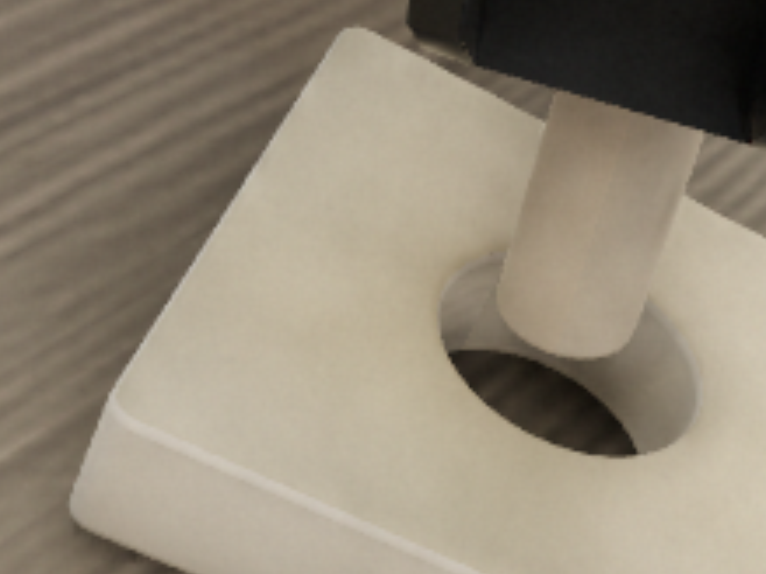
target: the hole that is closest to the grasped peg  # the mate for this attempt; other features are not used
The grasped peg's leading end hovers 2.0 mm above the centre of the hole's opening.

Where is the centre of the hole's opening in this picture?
(576, 348)

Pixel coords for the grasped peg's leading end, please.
(564, 316)

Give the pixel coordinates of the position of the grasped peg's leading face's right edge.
(629, 343)

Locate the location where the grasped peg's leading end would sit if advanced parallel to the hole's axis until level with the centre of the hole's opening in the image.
(553, 336)

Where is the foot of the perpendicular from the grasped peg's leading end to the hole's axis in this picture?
(587, 328)

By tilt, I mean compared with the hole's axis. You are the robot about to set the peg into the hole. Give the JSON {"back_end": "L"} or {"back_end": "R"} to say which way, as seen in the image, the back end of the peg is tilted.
{"back_end": "L"}

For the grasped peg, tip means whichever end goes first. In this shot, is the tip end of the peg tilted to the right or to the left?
It's tilted to the right.

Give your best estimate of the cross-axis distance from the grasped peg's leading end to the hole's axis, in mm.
1.6 mm

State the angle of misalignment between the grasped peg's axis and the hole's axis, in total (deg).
8°
